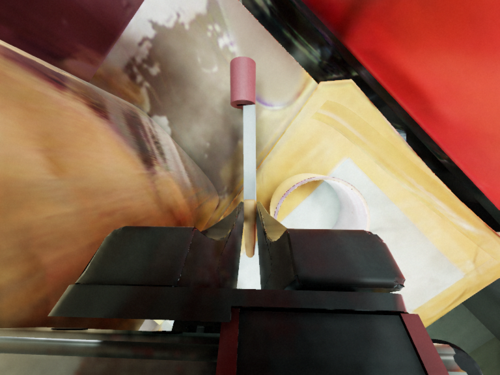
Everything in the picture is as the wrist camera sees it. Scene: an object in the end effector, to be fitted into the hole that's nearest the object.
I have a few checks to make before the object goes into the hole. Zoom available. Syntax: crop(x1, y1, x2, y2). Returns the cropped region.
crop(200, 60, 300, 160)
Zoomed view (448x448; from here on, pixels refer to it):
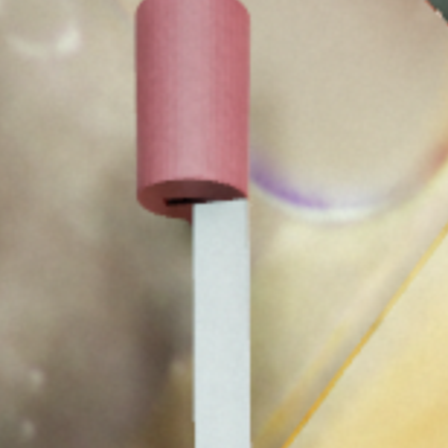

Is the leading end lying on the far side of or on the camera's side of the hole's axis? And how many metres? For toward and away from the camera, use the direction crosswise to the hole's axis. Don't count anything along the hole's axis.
camera's side, 0.0050 m

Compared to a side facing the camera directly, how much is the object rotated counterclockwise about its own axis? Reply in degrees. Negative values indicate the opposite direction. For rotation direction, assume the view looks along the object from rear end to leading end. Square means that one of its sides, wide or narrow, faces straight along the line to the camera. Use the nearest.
10

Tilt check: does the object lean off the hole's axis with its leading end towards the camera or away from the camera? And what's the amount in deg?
away, 10°

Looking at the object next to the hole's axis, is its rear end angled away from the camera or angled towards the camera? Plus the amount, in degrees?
towards, 10°

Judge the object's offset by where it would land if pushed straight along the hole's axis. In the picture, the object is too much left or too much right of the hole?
Too much right

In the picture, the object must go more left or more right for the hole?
More left

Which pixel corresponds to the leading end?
[221, 203]

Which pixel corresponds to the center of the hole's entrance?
[192, 201]

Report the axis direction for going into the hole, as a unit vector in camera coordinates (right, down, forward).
[0.01, -0.99, -0.14]

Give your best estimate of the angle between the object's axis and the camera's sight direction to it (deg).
61°

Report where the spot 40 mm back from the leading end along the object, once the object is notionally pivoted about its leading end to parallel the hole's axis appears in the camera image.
[219, 396]

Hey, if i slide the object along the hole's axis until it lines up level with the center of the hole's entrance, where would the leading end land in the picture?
[221, 192]

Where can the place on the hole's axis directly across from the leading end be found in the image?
[192, 211]
